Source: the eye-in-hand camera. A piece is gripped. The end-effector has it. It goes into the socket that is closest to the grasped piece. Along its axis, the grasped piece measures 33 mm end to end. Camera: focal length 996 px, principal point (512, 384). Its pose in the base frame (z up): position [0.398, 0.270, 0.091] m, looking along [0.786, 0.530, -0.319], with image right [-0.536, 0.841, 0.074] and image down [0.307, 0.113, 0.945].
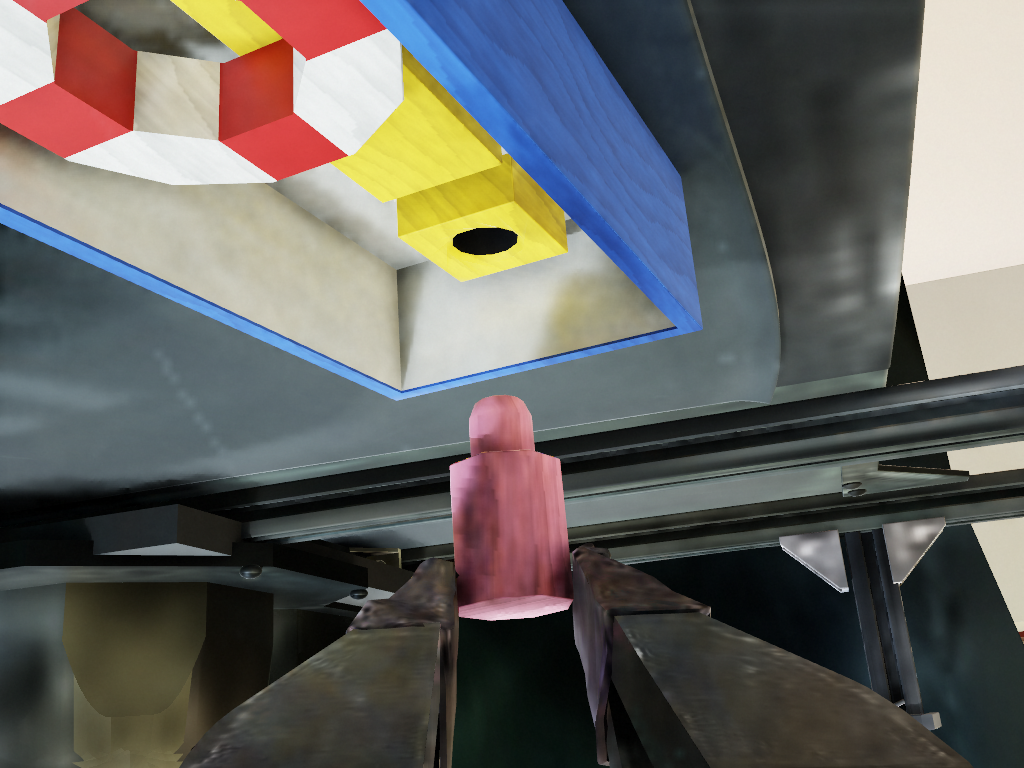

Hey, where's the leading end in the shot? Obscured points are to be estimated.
(498, 403)
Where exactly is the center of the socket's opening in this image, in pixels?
(485, 245)
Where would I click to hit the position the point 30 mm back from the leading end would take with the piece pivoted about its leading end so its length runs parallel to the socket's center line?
(512, 591)
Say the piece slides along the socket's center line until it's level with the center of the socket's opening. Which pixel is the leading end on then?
(486, 241)
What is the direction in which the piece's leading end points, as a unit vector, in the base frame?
[0.07, 0.04, -1.00]
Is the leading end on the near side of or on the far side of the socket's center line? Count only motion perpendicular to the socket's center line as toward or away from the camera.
Near side
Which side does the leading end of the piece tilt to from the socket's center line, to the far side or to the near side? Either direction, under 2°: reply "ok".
Far side
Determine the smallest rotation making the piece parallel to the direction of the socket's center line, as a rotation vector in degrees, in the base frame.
[-2, 4, 0]
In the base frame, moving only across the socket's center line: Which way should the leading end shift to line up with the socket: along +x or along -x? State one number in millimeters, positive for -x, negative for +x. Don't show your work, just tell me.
-1.6
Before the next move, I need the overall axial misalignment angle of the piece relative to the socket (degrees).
5°
